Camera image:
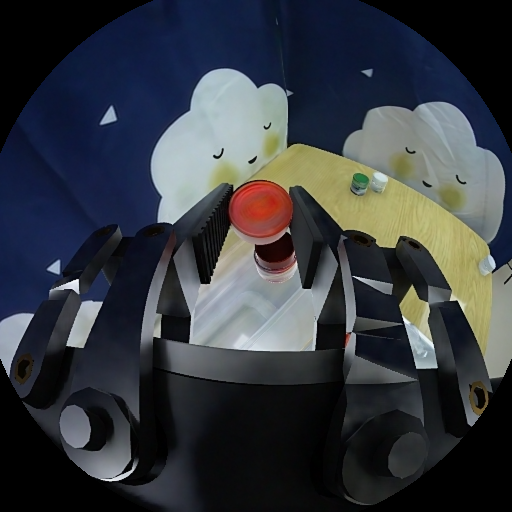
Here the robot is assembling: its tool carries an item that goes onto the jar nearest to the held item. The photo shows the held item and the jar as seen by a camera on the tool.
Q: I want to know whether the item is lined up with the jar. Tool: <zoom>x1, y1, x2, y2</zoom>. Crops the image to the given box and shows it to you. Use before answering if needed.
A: <zoom>200, 160, 340, 300</zoom>
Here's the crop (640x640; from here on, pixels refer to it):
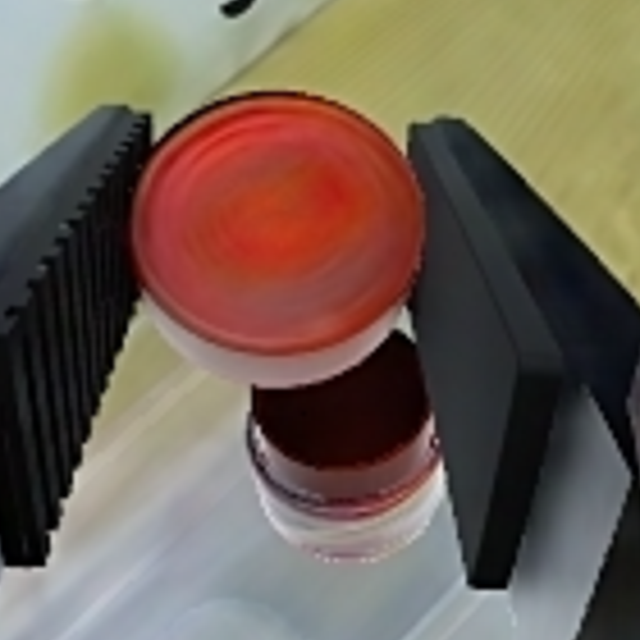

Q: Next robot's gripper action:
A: Swing the item's upper end 5° left and 18° away from the camera, pivoting on its leading end. Move the item 6 mm right. Then slide it straight on.
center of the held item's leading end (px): [275, 255]
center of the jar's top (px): [342, 388]
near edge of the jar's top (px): [354, 471]
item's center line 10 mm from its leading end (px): [275, 217]
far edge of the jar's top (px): [330, 315]
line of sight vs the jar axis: 33°
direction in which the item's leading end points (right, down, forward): [0.02, 0.22, 0.97]
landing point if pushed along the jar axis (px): [300, 393]
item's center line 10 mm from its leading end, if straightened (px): [264, 196]
